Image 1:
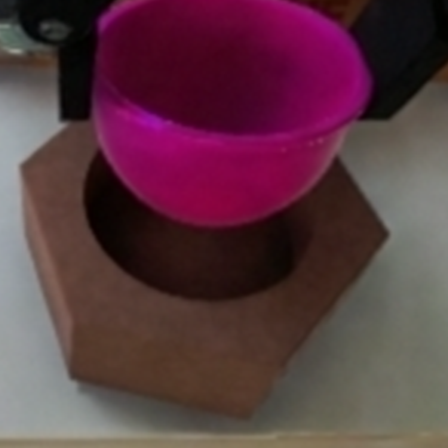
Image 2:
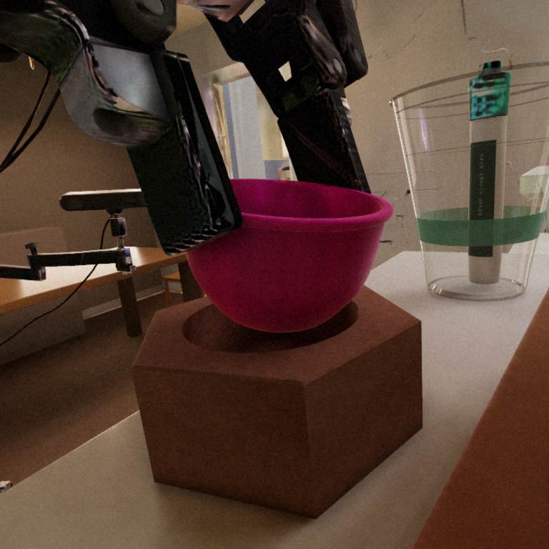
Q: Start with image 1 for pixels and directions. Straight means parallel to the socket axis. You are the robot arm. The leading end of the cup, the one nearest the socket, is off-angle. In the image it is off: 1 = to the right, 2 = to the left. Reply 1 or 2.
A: 1
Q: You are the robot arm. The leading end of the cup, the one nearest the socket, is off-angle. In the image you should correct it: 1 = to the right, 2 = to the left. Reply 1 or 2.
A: 2
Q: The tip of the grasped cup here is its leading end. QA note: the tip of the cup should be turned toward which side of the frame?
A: Left
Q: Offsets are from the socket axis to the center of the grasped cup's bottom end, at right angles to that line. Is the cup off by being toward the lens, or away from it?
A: Away from the lens, 3.4 mm.
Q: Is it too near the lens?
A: No
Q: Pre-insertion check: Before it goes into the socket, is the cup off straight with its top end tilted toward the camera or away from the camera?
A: Its top end is tilted 12.1° away from the camera.
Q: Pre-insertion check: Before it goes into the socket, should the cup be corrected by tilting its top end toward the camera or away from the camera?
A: Its top end should be tilted 12.1° toward the camera.
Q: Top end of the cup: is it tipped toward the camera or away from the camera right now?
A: away
